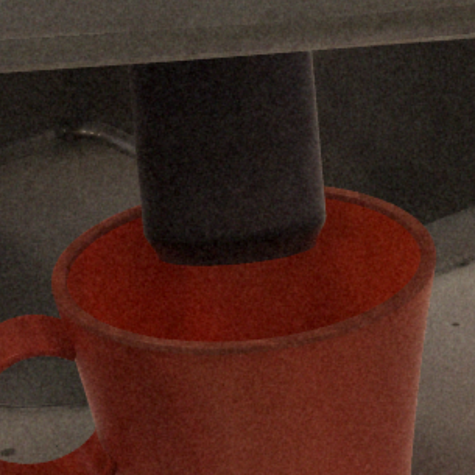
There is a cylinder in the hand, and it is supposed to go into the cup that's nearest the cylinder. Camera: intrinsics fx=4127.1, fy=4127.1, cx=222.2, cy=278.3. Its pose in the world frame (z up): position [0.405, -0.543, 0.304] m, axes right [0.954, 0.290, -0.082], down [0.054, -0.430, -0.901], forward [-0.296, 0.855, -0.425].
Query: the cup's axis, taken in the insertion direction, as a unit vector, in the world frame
[0.00, 0.00, -1.00]
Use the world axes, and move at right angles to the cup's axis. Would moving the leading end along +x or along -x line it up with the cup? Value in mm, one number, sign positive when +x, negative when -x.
-1
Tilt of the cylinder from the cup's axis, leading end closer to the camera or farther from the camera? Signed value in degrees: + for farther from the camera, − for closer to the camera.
-15.2
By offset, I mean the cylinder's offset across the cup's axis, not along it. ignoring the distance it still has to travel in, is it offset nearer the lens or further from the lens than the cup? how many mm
nearer the lens, 4 mm
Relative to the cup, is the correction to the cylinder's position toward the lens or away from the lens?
Away from the lens
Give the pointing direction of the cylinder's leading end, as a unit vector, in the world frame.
[0.09, -0.25, -0.96]
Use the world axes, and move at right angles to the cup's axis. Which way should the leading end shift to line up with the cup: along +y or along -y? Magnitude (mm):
4 mm +y
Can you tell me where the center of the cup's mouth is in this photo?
(242, 260)
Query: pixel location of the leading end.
(237, 251)
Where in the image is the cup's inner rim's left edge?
(65, 276)
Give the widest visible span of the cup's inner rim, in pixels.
354
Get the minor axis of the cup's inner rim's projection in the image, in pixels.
150
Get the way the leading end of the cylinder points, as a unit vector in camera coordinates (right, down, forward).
[0.09, 0.98, 0.17]
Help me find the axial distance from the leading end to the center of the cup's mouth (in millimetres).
4
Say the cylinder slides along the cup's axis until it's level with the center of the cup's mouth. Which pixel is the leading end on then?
(239, 273)
